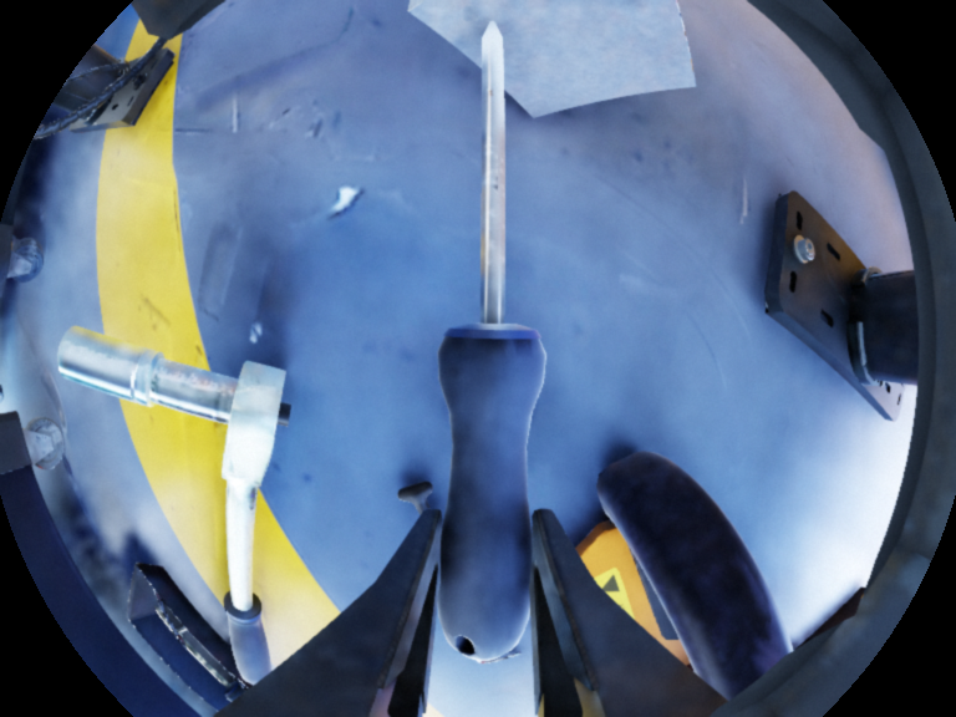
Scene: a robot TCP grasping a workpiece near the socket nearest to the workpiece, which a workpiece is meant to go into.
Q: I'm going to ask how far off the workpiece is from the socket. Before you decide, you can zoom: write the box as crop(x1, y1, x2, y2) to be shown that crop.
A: crop(440, 0, 570, 130)
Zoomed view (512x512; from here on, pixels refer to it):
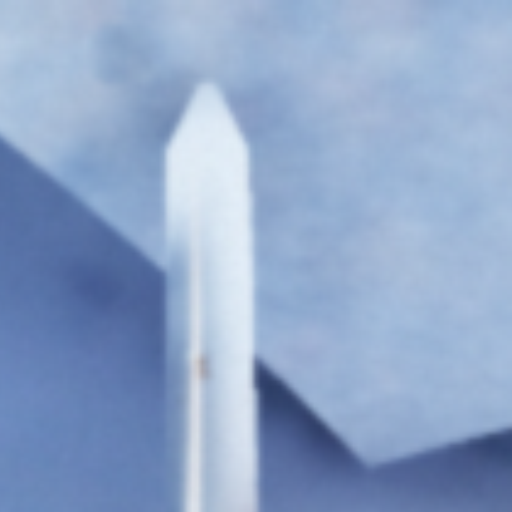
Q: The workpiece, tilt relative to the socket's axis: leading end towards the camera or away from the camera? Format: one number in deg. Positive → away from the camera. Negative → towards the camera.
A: -4
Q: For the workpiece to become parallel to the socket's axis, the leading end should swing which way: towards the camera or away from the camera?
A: away
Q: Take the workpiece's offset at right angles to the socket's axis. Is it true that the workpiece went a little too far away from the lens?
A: Yes
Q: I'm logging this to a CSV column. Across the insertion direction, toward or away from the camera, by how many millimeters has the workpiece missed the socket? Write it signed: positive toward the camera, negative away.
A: -3.4
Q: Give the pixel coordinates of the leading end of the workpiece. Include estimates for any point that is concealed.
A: (207, 88)
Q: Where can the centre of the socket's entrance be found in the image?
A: (124, 54)
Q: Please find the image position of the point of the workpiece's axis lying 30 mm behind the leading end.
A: (208, 355)
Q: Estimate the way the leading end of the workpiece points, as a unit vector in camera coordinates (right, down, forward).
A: [0.01, -0.99, -0.13]
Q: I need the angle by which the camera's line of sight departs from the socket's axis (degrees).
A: 36°
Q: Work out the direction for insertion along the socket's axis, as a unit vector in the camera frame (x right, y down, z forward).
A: [0.01, -1.00, -0.06]
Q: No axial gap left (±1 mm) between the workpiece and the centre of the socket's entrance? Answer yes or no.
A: yes
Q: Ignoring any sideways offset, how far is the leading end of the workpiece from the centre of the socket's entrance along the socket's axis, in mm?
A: 0.4 mm
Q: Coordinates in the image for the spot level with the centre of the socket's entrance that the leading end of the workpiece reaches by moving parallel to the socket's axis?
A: (207, 85)
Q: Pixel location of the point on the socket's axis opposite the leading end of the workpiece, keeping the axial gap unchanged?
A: (124, 56)
